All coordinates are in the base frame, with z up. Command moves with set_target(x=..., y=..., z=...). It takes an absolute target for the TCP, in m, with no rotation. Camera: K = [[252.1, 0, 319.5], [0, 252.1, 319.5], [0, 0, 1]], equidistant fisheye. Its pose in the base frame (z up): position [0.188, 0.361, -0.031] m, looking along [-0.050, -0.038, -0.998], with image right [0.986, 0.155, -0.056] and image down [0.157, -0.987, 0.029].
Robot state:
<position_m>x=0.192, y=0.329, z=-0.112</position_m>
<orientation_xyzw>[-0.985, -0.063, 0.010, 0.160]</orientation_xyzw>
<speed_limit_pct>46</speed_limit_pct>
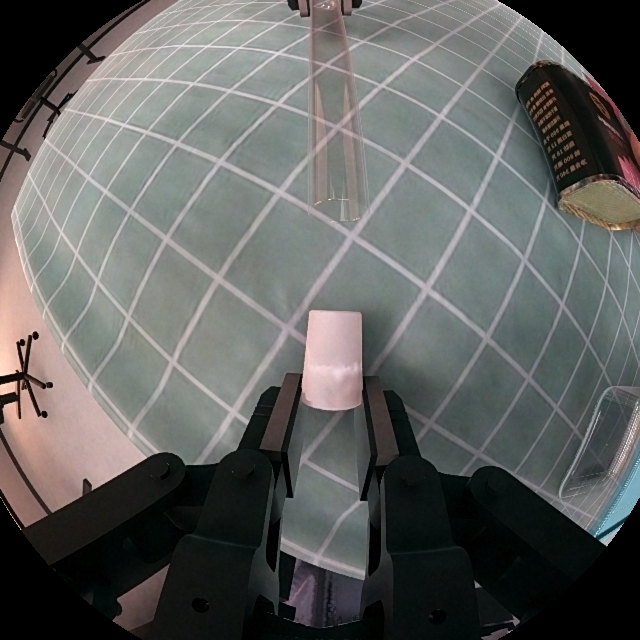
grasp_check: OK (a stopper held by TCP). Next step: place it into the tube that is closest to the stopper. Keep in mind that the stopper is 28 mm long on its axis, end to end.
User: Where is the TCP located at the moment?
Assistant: x=0.192, y=0.329, z=-0.112
